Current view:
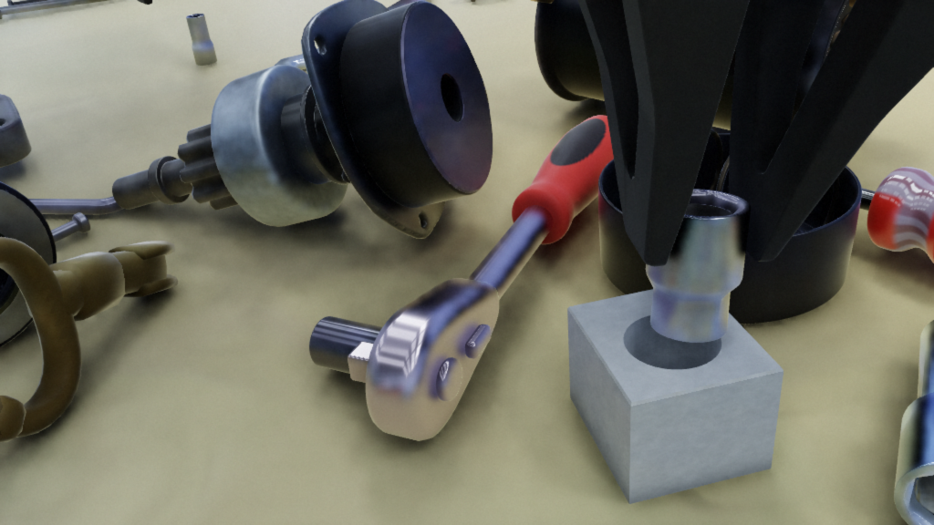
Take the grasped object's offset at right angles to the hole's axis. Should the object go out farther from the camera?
No
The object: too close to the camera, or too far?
Too far
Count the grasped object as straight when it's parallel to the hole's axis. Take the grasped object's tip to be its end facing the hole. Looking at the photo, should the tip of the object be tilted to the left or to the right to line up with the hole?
To the right.
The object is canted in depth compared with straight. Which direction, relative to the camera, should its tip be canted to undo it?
Away from the camera
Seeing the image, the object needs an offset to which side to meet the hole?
The left
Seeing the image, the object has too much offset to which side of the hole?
The right
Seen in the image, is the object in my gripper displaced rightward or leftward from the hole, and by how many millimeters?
Rightward, 2.9 mm
